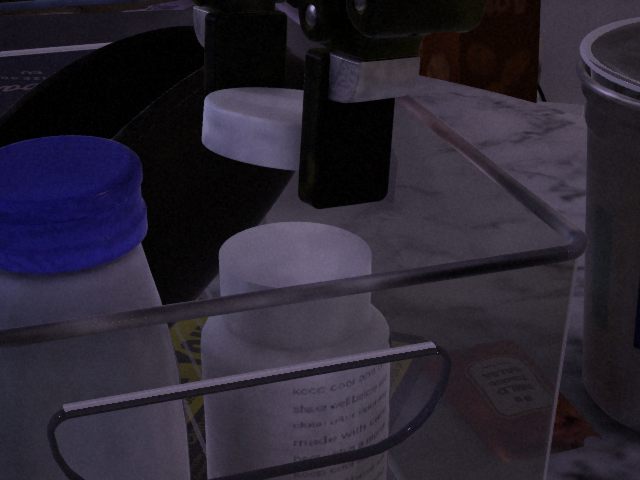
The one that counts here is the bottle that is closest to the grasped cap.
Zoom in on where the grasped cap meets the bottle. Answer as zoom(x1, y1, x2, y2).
zoom(170, 60, 450, 340)
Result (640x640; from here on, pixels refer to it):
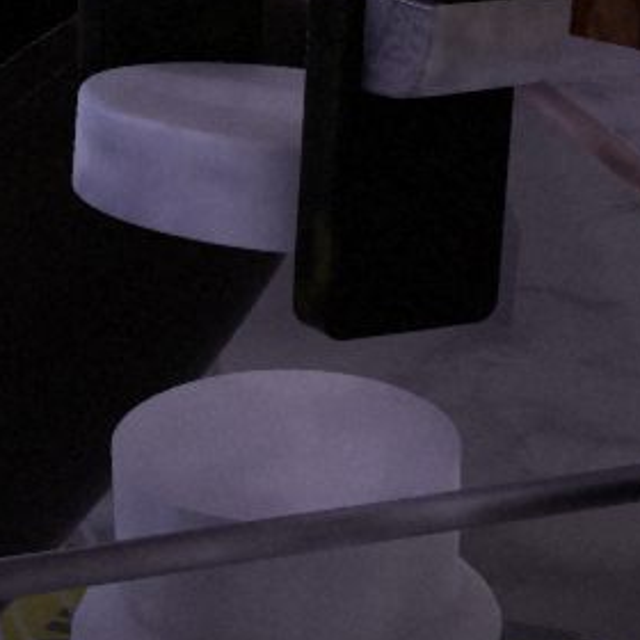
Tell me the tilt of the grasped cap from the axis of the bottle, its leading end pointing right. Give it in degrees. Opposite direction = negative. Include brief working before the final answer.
Leading end at (281, 203)
10 mm back along its center line: (290, 115)
If it were straight, that would be at (280, 118)
The difference has a component of 9.5 px right
At about 9.06 px/mm, that's 9.5 / 9.06 = 1.0 mm
Its upper end leans asin(1.0 / 10) = 6° that way, so its leading end points left
Final answer: -6
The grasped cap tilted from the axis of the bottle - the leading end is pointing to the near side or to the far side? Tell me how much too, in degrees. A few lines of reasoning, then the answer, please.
If it were straight, the grasped cap would be seen about 69° from end-on
It's seen about 77° from end-on
Its upper end leans 77 - 69 = 8° to the far side, so its leading end points to the near side
Final answer: near side, 8°
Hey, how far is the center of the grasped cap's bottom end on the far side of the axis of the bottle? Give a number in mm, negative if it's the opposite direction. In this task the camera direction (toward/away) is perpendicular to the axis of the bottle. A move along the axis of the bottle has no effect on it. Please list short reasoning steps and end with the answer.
Leading end at (281, 203), bottle at (286, 441)
Gap along the axis ≈ 29.6 mm
Pushed straight on, it lands at (282, 441)
Its miss has a component of 0.6 px to the near side
Scale that way ≈ 3.75 px/mm
Offset = 0.6 / 3.75 = 0.2 mm
Final answer: -0.2
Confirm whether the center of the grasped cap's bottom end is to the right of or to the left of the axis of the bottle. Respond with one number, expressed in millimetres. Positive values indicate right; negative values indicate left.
-0.4
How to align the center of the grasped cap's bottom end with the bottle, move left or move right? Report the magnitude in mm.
right, 0.4 mm
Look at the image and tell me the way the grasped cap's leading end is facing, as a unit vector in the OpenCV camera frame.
[-0.11, 0.95, 0.29]
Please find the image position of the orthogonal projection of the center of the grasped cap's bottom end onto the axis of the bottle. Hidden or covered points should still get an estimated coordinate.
(285, 203)
